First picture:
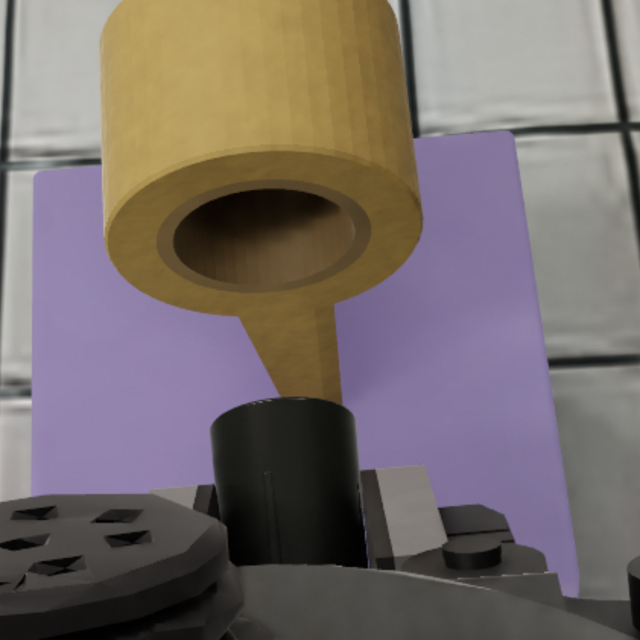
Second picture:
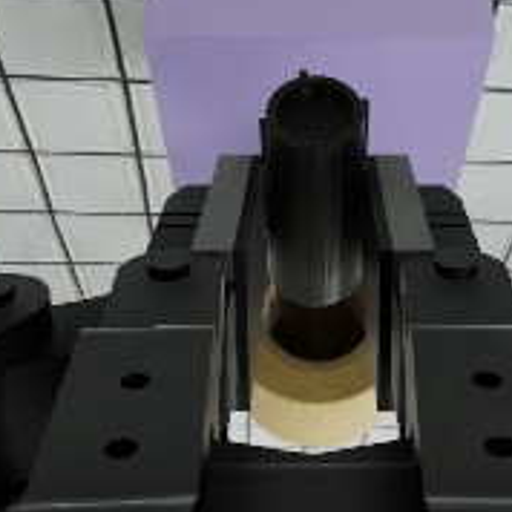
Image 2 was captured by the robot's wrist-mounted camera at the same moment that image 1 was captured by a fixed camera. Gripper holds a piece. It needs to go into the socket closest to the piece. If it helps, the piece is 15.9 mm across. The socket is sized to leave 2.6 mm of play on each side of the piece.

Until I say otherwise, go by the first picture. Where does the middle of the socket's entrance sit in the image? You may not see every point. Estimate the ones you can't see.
(263, 238)
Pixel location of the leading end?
(282, 424)
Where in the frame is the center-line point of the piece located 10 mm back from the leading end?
(290, 512)
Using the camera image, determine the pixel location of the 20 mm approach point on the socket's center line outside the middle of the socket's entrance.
(276, 392)
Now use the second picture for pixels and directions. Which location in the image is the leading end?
(315, 265)
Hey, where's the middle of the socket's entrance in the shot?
(318, 308)
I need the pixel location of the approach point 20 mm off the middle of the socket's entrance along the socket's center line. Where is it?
(318, 263)
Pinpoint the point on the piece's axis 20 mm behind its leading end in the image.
(315, 199)
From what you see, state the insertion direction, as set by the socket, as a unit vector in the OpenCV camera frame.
[-0.01, 0.56, 0.83]
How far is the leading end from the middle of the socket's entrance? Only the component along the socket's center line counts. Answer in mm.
25.5 mm
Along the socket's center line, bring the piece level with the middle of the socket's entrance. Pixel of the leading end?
(315, 322)
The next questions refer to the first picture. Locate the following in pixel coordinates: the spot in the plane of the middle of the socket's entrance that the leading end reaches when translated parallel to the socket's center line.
(266, 224)
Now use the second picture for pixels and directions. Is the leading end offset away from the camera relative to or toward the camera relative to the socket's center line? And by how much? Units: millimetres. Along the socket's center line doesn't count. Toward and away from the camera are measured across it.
2.9 mm toward
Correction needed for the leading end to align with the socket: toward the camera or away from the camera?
away
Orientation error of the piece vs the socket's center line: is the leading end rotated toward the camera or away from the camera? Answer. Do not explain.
toward
